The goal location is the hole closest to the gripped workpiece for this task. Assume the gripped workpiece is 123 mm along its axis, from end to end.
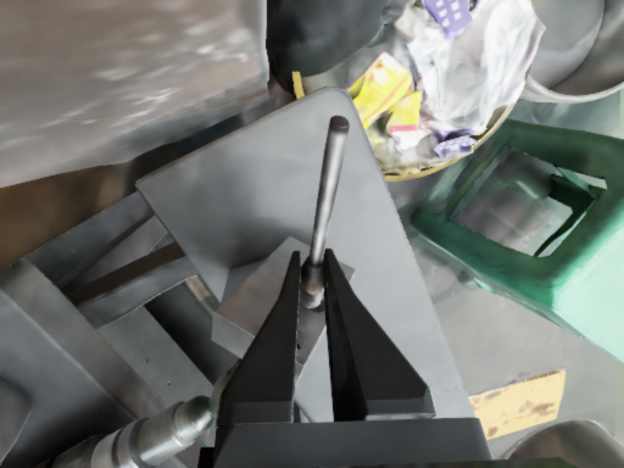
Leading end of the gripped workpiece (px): [308, 297]
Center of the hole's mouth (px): [313, 302]
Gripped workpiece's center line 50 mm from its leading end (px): [316, 258]
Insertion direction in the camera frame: [-0.23, 0.76, 0.60]
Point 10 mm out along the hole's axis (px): [317, 291]
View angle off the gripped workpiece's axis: 21°
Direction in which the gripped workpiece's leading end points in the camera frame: [-0.08, 0.53, 0.84]
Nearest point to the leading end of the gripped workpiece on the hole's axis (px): [315, 298]
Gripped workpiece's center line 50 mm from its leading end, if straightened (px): [331, 232]
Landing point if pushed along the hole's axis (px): [307, 301]

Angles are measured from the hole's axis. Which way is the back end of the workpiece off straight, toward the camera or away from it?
Toward the camera, by 21°.

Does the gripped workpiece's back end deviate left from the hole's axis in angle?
Yes

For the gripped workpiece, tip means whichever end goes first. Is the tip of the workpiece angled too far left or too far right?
Too far right
